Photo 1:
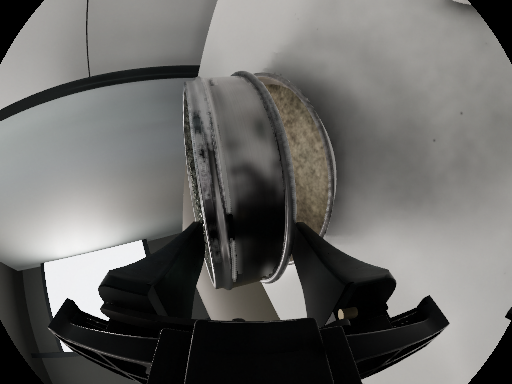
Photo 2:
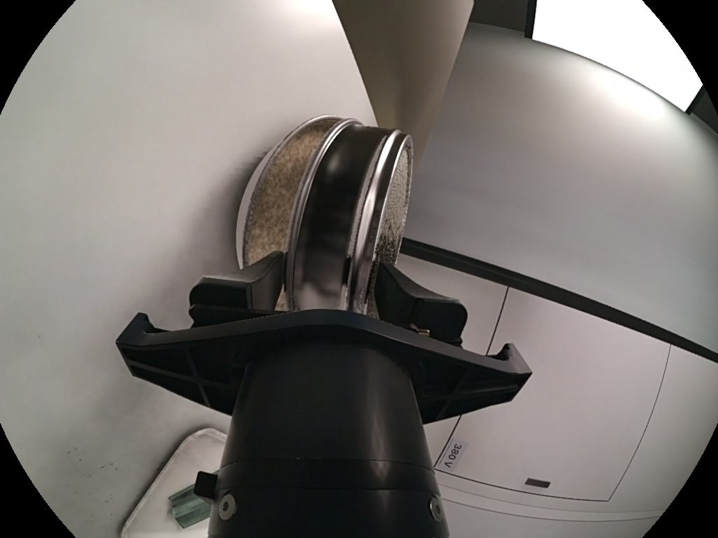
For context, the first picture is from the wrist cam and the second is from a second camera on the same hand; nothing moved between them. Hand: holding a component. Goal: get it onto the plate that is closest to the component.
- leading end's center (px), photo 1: (240, 179)
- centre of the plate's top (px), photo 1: (252, 172)
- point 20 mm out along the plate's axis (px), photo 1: (236, 175)
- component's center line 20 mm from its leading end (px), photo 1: (221, 182)
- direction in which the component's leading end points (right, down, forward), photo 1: [0.92, -0.16, 0.35]
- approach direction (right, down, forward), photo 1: [0.84, -0.21, 0.50]
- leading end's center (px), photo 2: (340, 235)
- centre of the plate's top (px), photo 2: (327, 227)
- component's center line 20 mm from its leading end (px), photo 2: (361, 239)
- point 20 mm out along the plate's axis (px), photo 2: (345, 232)
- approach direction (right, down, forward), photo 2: [-0.89, -0.30, 0.34]
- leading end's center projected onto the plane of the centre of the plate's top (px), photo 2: (321, 229)
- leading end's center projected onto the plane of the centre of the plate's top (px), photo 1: (257, 175)

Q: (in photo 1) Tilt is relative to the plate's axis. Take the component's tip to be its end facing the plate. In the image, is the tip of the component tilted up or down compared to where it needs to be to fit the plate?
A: down

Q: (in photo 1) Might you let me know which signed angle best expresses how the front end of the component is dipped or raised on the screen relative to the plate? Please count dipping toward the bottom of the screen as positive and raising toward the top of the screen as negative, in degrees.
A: +3°

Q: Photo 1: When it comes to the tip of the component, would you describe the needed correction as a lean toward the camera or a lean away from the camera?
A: Away

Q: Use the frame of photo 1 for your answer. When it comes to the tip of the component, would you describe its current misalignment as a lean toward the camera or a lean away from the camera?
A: Toward

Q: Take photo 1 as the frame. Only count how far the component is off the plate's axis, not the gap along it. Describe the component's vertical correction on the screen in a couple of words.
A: Move it up

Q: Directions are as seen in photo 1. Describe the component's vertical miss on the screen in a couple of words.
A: Too far down

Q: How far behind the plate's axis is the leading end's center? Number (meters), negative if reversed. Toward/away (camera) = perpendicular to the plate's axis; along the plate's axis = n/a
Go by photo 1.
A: -0.011

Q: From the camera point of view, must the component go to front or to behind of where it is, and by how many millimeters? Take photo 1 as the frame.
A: To behind, 11 mm

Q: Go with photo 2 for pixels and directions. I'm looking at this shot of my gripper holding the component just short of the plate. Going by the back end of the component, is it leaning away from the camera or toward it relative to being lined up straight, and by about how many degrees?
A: Away from the camera, 9°

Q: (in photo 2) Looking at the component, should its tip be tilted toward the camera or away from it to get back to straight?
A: away
